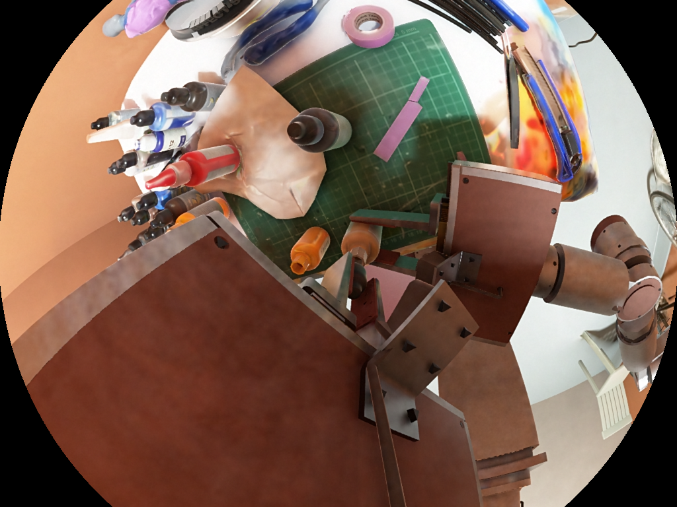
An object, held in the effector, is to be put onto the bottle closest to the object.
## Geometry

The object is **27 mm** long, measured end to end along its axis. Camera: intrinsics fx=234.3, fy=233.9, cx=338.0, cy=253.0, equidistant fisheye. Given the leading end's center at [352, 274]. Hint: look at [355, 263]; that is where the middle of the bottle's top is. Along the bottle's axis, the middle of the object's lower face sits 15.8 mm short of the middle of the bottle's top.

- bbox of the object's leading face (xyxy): [339, 261, 366, 285]
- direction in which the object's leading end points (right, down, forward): [0.05, -0.36, 0.93]
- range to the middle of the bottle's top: 18.3 cm
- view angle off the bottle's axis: 32°
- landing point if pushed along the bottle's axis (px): [356, 262]
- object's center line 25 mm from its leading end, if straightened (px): [346, 295]

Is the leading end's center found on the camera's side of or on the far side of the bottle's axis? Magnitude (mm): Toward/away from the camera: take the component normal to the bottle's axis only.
camera's side, 0.4 mm

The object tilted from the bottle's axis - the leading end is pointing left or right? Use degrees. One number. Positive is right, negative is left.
-7

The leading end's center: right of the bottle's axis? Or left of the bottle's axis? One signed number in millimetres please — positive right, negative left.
+0.1

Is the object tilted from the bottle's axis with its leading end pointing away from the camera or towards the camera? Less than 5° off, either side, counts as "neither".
away

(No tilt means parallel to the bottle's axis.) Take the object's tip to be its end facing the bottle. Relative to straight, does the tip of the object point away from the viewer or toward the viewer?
away
